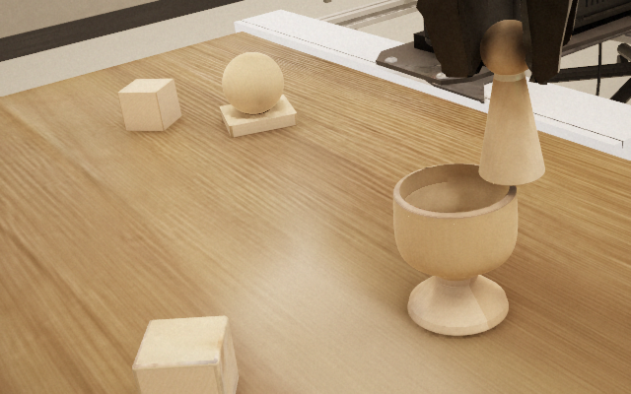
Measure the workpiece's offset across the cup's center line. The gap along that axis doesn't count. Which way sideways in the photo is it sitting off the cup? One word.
right
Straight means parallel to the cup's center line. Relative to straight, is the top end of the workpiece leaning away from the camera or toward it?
It leans 2.2 degrees toward the camera.
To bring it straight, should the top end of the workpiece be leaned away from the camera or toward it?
Lean it 2.2 degrees away from the camera.
